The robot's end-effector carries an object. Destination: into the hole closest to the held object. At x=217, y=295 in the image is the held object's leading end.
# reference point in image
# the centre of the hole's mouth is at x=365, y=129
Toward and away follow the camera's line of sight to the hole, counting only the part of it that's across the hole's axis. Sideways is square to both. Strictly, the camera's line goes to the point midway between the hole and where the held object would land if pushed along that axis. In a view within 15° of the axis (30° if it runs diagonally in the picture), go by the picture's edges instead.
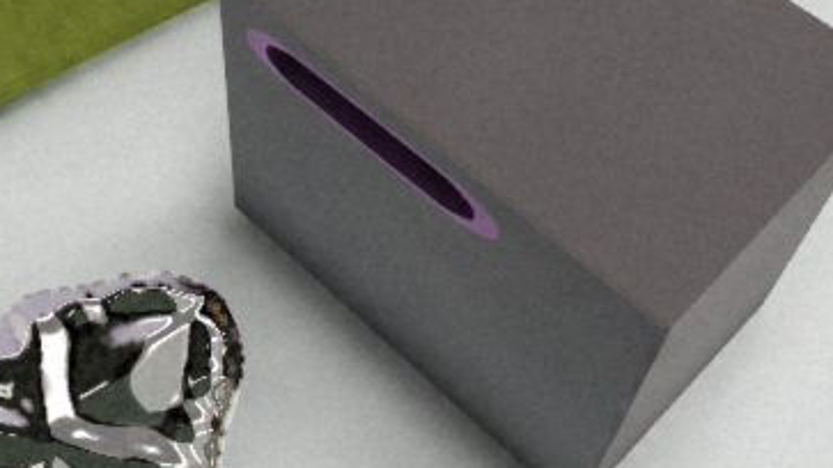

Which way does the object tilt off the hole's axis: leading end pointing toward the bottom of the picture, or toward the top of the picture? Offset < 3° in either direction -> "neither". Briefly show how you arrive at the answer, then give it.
Leading end at x=217, y=295
10 mm back along its center line: x=138, y=369
If it were straight, that would be at x=137, y=368
The difference has a component of 2.1 px toward the bottom of the picture
At about 11.31 px/mm, that's 2.1 / 11.31 = 0.2 mm
Its tail end leans asin(0.2 / 10) = 1° that way, so its leading end points toward the top of the picture
So: neither
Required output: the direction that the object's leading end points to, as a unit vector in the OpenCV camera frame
[0.73, -0.61, 0.31]
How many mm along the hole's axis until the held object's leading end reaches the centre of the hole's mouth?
22.2 mm
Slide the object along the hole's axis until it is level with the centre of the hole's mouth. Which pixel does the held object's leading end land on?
x=380, y=146
